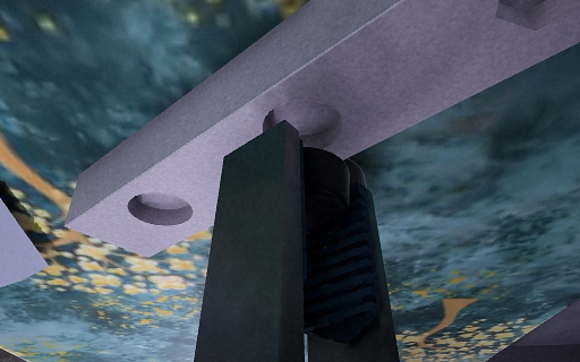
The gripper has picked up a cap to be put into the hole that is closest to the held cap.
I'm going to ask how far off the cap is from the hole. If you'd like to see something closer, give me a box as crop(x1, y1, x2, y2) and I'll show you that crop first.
crop(220, 50, 380, 210)
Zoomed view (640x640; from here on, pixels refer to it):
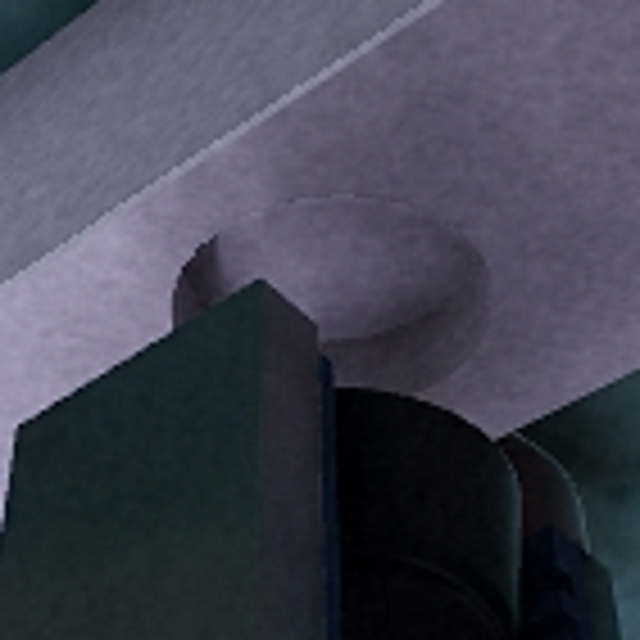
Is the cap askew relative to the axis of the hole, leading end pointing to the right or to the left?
right
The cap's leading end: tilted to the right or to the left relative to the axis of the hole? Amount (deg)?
5° right
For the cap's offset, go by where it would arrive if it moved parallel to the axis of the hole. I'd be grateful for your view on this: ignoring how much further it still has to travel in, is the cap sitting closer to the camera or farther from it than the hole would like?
closer
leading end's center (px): [344, 494]
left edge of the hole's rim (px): [171, 322]
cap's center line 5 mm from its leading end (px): [342, 549]
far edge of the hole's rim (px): [339, 412]
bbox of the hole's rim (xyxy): [170, 195, 494, 412]
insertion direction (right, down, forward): [-0.03, -0.82, 0.57]
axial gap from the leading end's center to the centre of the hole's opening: 20.1 mm
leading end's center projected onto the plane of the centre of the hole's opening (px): [332, 295]
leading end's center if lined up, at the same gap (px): [344, 510]
